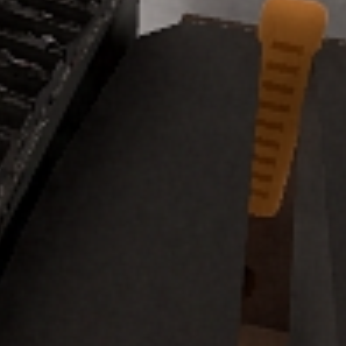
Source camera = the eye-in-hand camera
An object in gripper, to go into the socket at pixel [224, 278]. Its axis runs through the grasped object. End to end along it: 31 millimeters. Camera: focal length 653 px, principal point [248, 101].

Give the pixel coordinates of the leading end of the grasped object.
[250, 209]
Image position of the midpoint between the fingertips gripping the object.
[282, 73]
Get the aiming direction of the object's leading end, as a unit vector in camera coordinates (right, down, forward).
[-0.17, 0.83, 0.53]
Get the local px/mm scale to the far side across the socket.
6.3
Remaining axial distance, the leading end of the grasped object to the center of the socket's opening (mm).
2.7 mm
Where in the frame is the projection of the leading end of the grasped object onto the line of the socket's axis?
[226, 263]
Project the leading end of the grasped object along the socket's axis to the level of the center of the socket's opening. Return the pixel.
[248, 224]
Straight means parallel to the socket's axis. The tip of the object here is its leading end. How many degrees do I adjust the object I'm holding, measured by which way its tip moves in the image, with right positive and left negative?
3.5°
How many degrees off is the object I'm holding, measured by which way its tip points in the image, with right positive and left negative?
-3.5°
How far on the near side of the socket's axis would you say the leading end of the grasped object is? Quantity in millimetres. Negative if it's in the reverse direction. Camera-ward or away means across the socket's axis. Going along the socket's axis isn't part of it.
-10.2
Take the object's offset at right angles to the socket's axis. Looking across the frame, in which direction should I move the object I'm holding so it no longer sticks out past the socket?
To the left.
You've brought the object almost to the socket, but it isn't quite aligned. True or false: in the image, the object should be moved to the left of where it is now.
True
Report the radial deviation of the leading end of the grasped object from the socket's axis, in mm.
10.4
